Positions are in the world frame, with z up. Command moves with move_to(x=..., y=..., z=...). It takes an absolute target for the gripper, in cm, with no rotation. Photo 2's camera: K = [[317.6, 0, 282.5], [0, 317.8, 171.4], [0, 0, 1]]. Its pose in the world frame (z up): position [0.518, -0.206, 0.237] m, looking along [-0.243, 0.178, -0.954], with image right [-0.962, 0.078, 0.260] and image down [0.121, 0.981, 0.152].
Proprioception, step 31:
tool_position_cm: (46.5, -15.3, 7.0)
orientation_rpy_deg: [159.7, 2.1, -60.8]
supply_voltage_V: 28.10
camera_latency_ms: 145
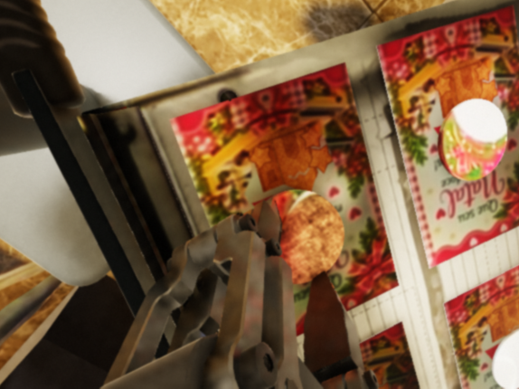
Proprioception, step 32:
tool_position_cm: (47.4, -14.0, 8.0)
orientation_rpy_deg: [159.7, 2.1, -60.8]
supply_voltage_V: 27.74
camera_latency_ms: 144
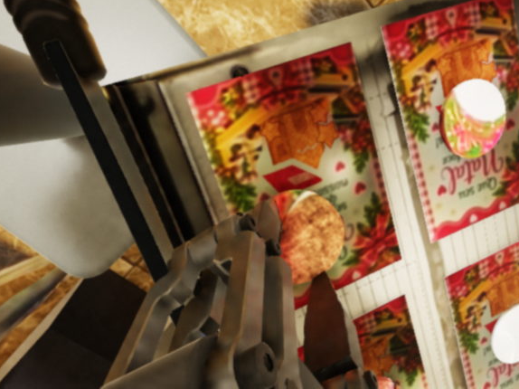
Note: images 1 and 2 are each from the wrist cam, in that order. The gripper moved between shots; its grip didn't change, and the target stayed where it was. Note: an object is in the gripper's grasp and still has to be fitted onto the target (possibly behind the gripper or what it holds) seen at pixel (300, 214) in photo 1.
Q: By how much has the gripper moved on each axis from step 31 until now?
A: (0.9, 1.3, 1.0)
